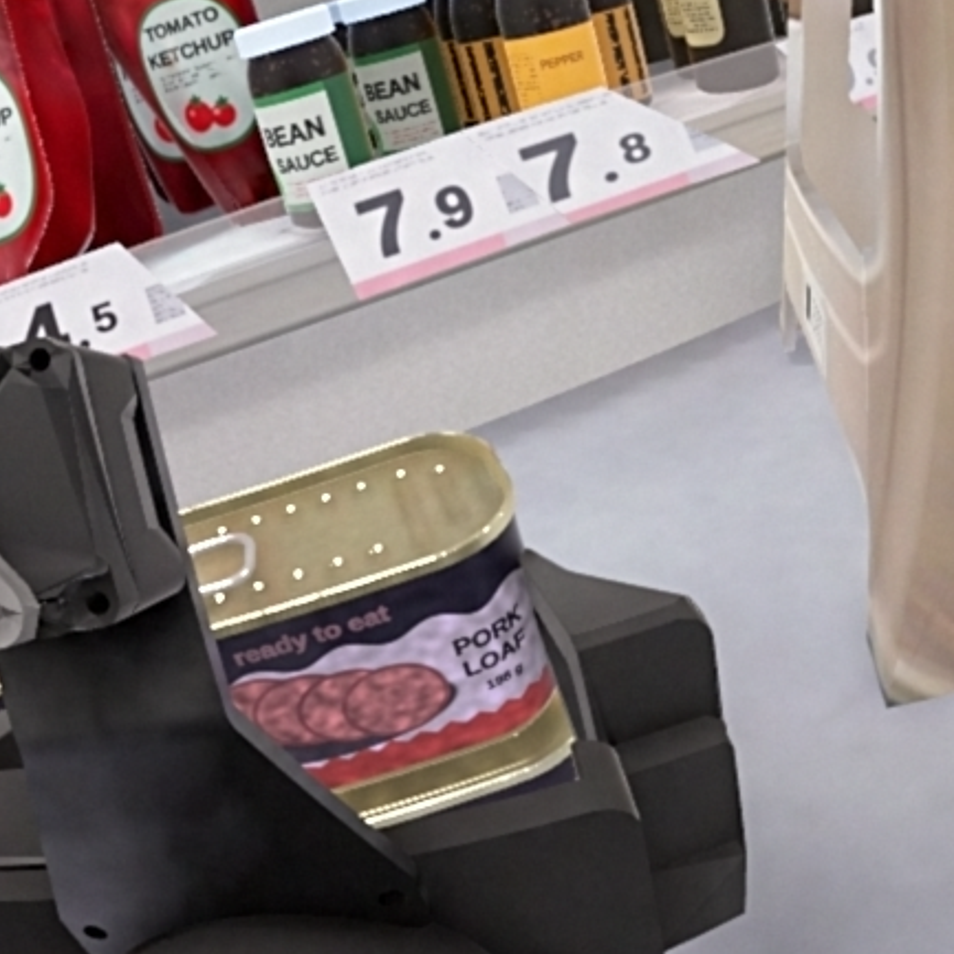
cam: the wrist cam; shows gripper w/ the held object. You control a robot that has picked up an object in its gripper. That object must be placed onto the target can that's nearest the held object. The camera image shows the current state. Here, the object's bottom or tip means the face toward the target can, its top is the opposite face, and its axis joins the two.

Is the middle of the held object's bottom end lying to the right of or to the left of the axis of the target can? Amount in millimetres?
Left, 2.6 mm
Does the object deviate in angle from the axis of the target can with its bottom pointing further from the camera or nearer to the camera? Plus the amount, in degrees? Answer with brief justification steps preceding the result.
If it were straight, the object would be seen about 47° from end-on
It's seen about 49° from end-on
Its top leans 49 - 47 = 2° further from the camera, so its bottom points nearer to the camera
So: Nearer, 2°
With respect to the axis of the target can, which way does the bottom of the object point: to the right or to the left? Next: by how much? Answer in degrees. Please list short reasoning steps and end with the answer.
Bottom at (369, 713)
50 mm back along its center line: (305, 562)
If it were straight, that would be at (308, 565)
The difference has a component of 2.2 px to the left
At about 4.38 px/mm, that's 2.2 / 4.38 = 0.5 mm
Its top leans asin(0.5 / 50) = 1° that way, so its bottom points to the right
So: Right, 1°
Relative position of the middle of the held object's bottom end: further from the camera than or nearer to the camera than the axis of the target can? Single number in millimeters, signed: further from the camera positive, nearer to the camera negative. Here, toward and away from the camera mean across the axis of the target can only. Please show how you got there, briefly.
Bottom at (369, 713), target can at (387, 729)
Gap along the axis ≈ 1.9 mm
Pushed straight on, it lands at (371, 718)
Its miss has a component of 16.2 px further from the camera
Scale that way ≈ 2.65 px/mm
Offset = 16.2 / 2.65 = 6.1 mm
So: 6.1
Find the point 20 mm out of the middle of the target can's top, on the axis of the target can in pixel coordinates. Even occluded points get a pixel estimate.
(365, 675)
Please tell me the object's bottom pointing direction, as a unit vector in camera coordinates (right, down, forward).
[0.30, 0.92, 0.26]
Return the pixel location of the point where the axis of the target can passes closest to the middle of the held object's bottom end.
(385, 724)
